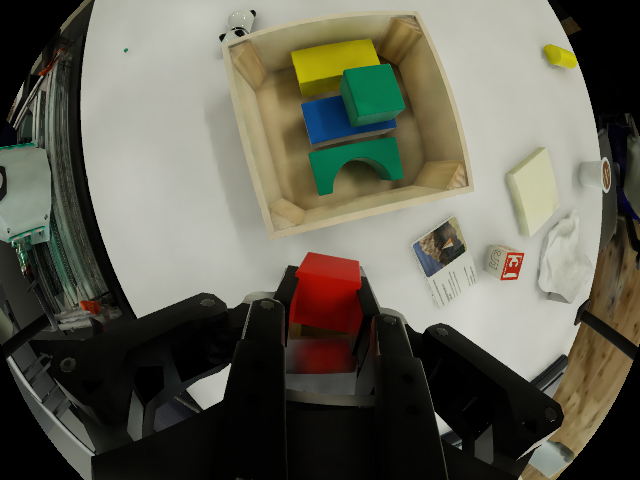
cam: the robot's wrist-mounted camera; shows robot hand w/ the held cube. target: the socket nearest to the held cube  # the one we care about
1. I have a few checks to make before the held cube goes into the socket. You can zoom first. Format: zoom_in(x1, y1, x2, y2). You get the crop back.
zoom_in(270, 250, 390, 370)
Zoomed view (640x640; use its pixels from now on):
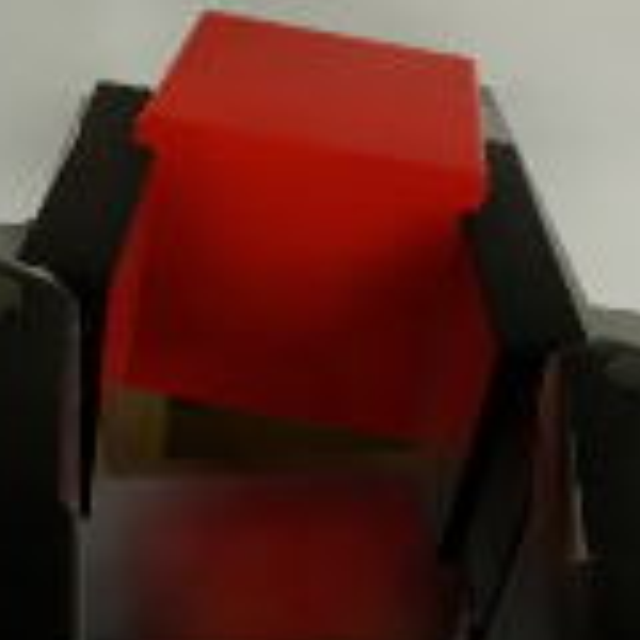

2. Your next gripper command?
Swing the held cube's rear end 10° left, pivoting on its leading end. Turn it 7° counterclockwise, as seen from its rear end. Shift the held cube 1 mm right and 2 mm away from the camera. Then slide it straight in.

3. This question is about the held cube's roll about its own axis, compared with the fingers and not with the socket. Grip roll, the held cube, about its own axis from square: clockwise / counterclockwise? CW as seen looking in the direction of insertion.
clockwise

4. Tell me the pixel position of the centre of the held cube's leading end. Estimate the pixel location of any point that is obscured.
(282, 334)

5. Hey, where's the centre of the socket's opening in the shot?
(291, 364)

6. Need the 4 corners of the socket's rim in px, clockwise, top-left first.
(158, 291), (418, 284), (454, 450), (134, 458)

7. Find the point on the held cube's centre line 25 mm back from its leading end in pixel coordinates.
(323, 113)

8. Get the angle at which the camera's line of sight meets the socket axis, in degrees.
56°

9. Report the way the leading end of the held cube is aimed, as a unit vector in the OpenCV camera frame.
[-0.15, 0.95, 0.26]

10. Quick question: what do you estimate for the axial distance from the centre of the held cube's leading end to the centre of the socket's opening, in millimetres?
5 mm

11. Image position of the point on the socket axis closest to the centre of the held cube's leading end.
(290, 322)

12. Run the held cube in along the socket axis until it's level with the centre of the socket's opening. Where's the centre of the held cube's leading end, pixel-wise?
(283, 376)

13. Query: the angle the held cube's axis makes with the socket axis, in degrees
10°
